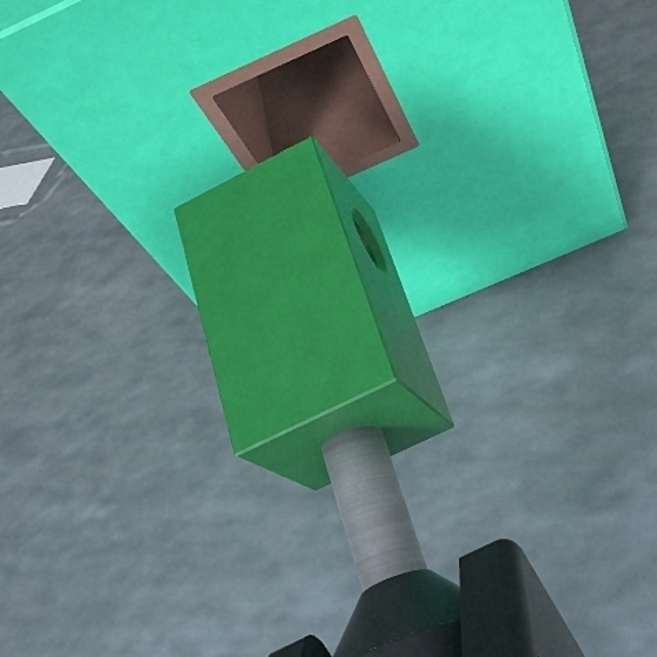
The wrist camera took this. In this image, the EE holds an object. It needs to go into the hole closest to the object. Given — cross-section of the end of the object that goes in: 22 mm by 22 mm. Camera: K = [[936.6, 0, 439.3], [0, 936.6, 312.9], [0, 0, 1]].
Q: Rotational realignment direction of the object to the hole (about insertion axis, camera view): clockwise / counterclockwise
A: clockwise
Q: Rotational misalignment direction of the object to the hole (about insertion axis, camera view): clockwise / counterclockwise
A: counterclockwise
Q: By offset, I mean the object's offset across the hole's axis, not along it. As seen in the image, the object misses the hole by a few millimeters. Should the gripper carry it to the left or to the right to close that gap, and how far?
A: To the right, 7.6 mm
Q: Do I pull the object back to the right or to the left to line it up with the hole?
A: right
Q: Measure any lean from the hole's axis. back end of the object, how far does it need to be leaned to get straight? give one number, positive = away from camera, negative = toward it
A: -11.9°
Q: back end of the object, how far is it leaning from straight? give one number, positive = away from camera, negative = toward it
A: +11.9°
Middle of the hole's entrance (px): (311, 120)
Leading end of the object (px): (279, 208)
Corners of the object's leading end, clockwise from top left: (172, 207), (311, 134), (374, 209), (251, 271)
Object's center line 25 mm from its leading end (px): (324, 354)
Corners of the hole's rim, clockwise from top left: (211, 96), (347, 34), (401, 141), (279, 195)
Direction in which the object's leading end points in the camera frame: [-0.32, -0.83, 0.46]
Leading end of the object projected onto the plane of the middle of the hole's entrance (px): (264, 128)
